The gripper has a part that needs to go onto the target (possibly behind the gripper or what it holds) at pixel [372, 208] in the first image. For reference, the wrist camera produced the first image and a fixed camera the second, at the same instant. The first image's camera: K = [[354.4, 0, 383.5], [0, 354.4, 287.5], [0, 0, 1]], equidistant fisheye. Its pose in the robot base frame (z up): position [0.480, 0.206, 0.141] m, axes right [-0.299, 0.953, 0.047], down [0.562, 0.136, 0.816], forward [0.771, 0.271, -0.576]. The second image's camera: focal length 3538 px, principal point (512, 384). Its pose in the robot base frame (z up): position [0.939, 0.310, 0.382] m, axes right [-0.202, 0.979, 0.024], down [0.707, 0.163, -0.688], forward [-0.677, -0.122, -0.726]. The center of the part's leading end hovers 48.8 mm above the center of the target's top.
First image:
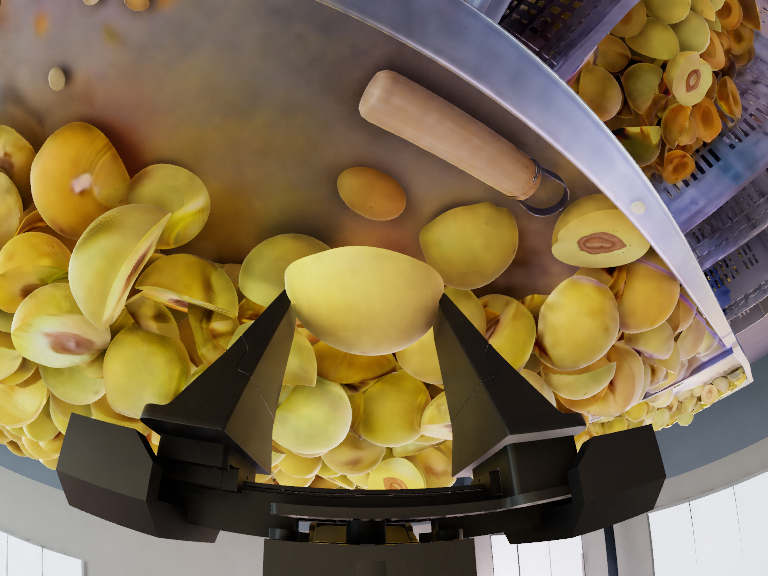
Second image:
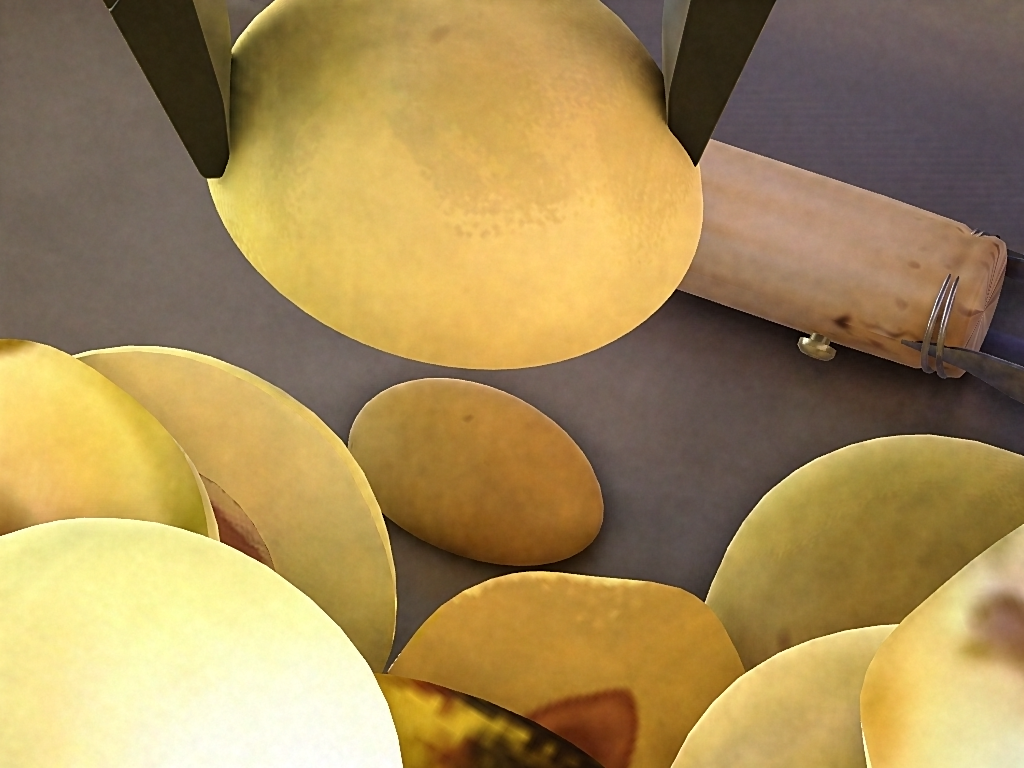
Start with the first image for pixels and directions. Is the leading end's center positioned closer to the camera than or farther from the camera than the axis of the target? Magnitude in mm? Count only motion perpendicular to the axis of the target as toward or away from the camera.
Closer, 0.3 mm
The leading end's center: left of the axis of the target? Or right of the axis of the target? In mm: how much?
Left, 3.7 mm
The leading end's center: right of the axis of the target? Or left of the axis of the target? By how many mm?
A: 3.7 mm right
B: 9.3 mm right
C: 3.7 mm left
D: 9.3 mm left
C
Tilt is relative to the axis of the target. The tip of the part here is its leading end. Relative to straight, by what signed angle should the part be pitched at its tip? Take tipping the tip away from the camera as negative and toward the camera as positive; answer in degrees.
-11°
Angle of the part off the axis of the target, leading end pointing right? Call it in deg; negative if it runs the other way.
1
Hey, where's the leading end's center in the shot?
(366, 285)
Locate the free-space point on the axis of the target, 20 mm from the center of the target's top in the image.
(373, 236)
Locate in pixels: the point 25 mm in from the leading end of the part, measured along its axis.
(366, 342)
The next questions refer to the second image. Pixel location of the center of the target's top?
(473, 422)
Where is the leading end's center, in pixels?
(451, 177)
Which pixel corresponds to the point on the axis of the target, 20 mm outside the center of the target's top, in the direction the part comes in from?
(475, 326)
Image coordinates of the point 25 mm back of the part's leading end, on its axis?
(452, 63)
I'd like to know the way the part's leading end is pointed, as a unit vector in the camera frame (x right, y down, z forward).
[-0.02, 0.54, 0.84]
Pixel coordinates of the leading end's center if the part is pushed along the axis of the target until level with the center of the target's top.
(447, 422)
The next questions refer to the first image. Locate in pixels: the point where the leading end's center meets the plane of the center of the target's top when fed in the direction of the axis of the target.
(364, 208)
